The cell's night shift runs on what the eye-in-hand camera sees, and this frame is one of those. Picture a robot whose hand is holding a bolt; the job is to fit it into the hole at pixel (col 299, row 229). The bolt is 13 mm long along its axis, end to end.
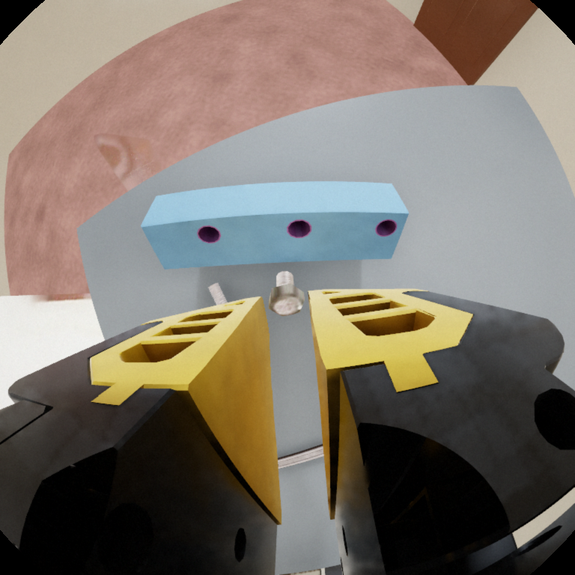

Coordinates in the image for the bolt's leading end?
[284, 277]
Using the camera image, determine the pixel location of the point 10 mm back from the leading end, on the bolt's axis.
[286, 298]
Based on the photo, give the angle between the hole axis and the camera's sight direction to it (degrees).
42°
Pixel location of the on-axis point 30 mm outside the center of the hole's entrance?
[307, 316]
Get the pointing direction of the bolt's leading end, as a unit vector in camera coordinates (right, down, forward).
[-0.05, -0.69, 0.72]
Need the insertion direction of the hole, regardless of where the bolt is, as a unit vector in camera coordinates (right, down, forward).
[-0.04, -0.81, 0.58]
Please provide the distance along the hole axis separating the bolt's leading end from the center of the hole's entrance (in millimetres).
4.6 mm
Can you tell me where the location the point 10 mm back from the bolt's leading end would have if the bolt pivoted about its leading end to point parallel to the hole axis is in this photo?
[285, 302]
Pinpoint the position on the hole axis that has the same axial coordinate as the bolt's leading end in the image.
[300, 239]
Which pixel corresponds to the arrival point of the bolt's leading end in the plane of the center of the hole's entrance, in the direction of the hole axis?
[284, 267]
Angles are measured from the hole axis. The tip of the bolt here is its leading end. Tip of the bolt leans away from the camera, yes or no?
Yes
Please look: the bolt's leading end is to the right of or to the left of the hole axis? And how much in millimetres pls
Left, 5.7 mm
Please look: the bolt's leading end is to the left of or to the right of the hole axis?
Left
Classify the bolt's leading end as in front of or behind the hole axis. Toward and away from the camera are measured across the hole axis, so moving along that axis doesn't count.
Behind
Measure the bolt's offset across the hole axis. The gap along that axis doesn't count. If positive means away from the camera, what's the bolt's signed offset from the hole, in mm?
+17.7 mm
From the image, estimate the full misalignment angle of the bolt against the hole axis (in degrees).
10°
